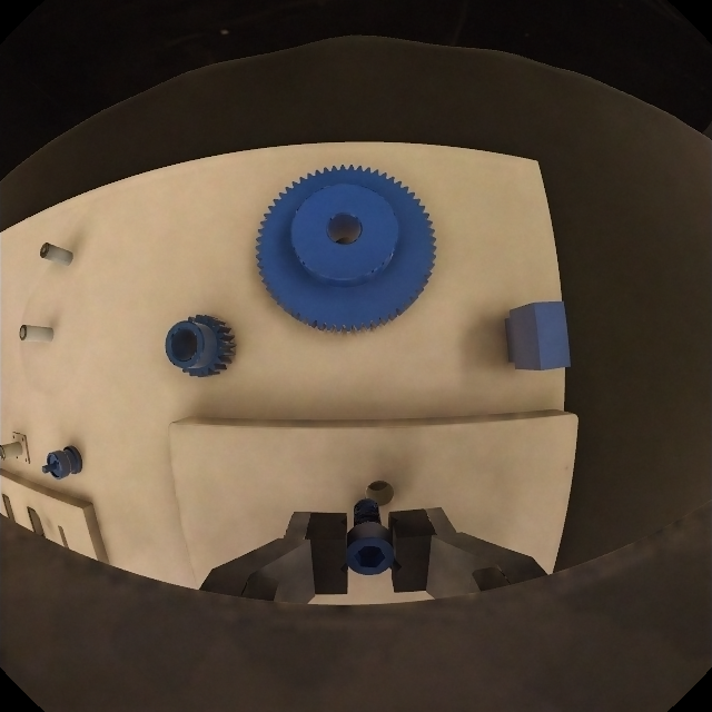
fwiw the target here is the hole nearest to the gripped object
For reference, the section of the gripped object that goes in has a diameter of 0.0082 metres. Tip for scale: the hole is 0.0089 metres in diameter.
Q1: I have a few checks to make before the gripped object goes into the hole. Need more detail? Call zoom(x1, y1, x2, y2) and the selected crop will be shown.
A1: zoom(320, 470, 440, 590)
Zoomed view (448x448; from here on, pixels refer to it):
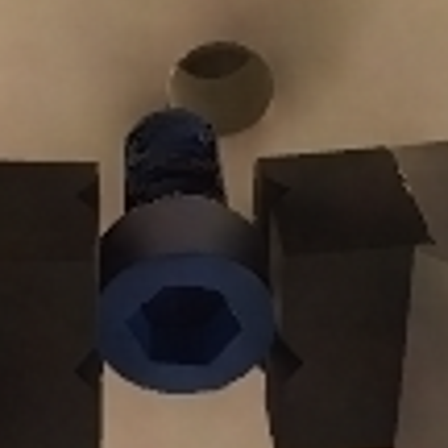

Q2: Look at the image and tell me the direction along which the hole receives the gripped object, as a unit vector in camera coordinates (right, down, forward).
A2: [0.00, 0.01, 1.00]

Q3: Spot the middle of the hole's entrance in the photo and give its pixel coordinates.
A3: (220, 90)

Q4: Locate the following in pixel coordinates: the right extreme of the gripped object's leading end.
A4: (218, 141)

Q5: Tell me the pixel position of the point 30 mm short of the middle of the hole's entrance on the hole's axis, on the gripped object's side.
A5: (251, 264)

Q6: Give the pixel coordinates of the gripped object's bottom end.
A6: (171, 147)

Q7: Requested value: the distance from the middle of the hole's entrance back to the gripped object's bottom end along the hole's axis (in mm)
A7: 1.7

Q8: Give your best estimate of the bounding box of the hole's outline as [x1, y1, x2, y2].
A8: [169, 44, 271, 135]

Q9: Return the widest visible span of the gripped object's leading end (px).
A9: 94

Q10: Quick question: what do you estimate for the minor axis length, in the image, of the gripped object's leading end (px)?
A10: 80

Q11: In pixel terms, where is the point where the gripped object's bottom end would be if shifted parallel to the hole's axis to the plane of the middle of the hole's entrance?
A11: (170, 139)

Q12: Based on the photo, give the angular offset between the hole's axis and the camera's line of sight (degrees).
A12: 24

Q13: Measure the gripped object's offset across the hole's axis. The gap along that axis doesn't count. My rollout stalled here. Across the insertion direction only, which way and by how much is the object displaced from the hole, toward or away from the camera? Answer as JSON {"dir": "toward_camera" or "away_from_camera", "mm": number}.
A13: {"dir": "away_from_camera", "mm": 4.2}

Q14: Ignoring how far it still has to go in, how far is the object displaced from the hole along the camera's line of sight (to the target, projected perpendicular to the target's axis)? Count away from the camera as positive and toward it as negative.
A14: +4.2 mm

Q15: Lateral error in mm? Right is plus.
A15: -4.9 mm

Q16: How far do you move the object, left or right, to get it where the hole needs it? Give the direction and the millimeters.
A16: 4.9 mm right

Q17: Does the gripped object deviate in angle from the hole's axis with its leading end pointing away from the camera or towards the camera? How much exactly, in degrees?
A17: 1° towards

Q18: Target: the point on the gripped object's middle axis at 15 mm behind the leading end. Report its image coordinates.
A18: (176, 231)

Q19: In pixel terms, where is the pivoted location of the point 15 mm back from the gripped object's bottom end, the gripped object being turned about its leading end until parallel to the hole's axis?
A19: (176, 229)

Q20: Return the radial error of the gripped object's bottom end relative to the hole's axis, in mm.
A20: 6.5
